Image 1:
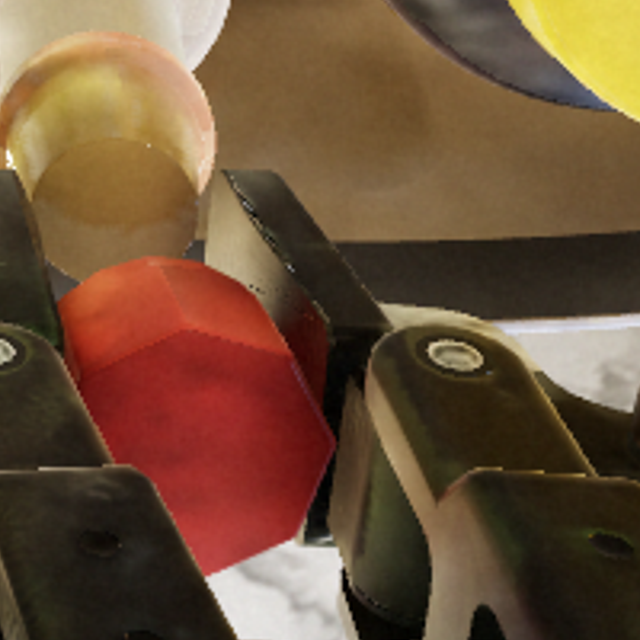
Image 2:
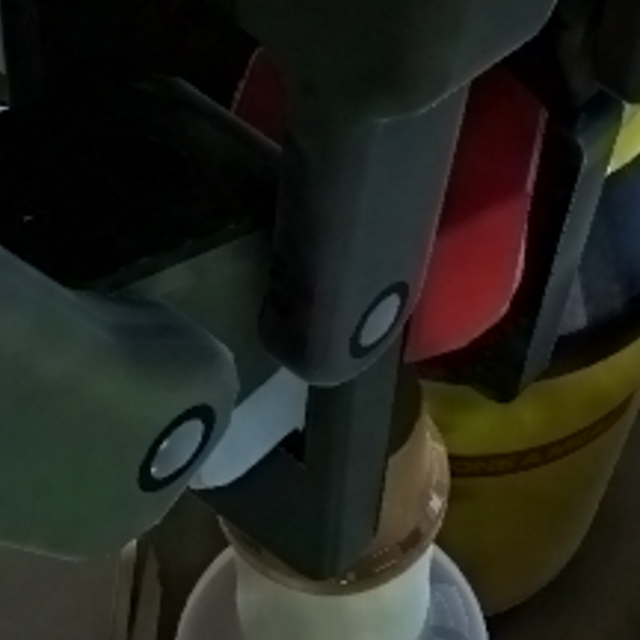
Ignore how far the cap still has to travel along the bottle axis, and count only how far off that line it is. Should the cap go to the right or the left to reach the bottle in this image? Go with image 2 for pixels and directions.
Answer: The left
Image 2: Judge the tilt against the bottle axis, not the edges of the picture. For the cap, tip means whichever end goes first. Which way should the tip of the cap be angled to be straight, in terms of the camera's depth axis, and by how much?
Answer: Away from the camera, 8°
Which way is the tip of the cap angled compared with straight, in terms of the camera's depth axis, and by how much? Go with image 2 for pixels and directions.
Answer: Toward the camera, 8°
